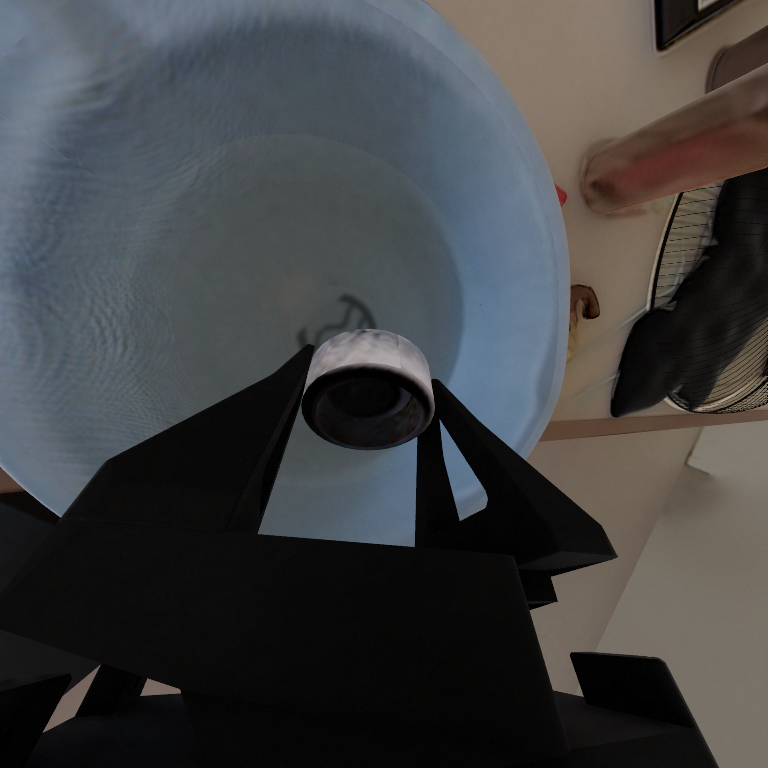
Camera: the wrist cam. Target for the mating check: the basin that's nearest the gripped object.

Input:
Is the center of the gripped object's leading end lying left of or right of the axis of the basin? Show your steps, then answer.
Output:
Leading end at (369, 381), basin at (352, 352)
Gap along the axis ≈ 20.4 mm
Pushed straight in, it lands at (359, 370)
Its miss has a component of 6.3 px right
Scale that way ≈ 1.87 px/mm
Offset = 6.3 / 1.87 = 3.4 mm
Answer: Right
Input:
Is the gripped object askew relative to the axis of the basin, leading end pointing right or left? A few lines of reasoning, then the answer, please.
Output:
Leading end at (369, 381)
20 mm back along its center line: (368, 414)
If it were straight, that would be at (383, 394)
The difference has a component of 12.5 px left
At about 2.41 px/mm, that's 12.5 / 2.41 = 5.2 mm
Its back end leans asin(5.2 / 20) = 15° that way, so its leading end points right
Answer: Right
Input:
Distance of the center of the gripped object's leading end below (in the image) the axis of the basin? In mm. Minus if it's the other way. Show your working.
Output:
Leading end at (369, 381), basin at (352, 352)
Gap along the axis ≈ 20.4 mm
Pushed straight in, it lands at (359, 370)
Its miss has a component of 19.2 px down in the image
Scale that way ≈ 1.86 px/mm
Offset = 19.2 / 1.86 = 10.3 mm
Answer: 10.3
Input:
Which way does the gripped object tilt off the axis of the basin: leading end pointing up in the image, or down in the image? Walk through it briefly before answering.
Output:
Leading end at (369, 381)
20 mm back along its center line: (368, 414)
If it were straight, that would be at (383, 394)
The difference has a component of 20.6 px down in the image
At about 2.33 px/mm, that's 20.6 / 2.33 = 8.8 mm
Its back end leans asin(8.8 / 20) = 26° that way, so its leading end points up in the image
Answer: Up
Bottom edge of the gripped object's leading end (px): (370, 419)
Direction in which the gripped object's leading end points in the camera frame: [-0.03, -0.69, 0.73]
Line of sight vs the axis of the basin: 15°
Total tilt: 31°
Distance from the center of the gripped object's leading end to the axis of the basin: 10.9 mm
